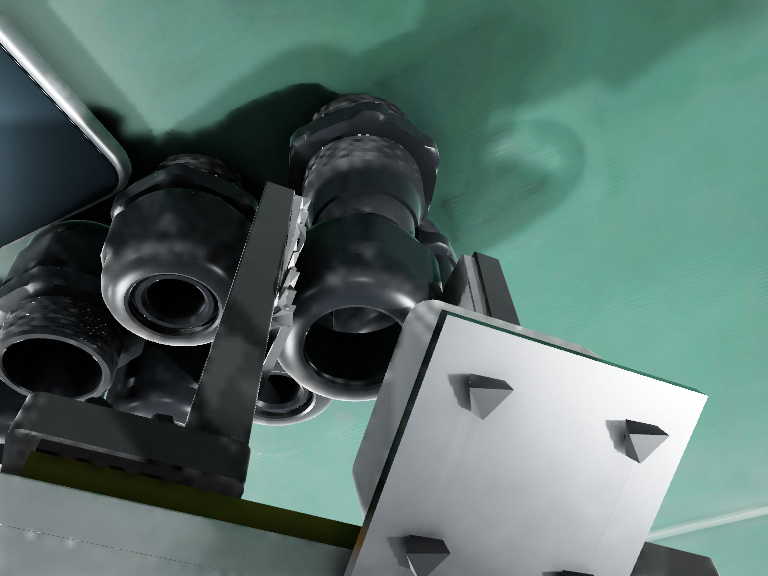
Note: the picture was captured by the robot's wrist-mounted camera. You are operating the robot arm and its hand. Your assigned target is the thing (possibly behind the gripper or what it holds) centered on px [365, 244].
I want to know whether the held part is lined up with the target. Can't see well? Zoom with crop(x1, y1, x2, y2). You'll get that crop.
crop(210, 160, 490, 440)
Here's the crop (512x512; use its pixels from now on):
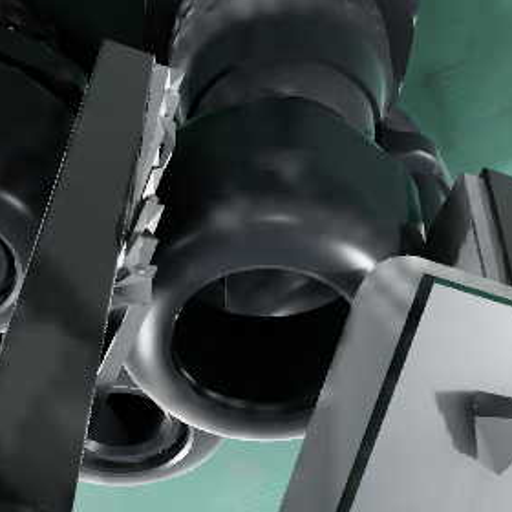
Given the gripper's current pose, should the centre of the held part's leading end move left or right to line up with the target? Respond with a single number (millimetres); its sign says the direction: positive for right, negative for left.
+3
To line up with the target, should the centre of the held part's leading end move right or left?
right
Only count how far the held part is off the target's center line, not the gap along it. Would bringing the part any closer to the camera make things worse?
No
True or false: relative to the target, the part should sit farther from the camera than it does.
False
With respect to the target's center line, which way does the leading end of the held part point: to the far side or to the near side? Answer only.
far side
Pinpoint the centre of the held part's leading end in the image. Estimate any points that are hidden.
x=267, y=219
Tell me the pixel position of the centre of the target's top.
x=285, y=155
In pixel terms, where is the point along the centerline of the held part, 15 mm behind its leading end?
x=267, y=288
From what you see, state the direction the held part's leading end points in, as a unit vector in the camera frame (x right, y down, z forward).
[-0.03, -0.58, 0.81]
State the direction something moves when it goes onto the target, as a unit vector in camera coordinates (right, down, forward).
[-0.06, -0.70, 0.71]
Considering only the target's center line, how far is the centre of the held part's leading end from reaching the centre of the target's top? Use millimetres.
5 mm
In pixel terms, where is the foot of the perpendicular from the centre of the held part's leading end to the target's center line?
x=286, y=180
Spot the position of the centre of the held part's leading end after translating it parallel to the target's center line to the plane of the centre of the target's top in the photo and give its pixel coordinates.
x=266, y=194
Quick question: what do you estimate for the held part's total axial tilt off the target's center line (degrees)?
8.7°
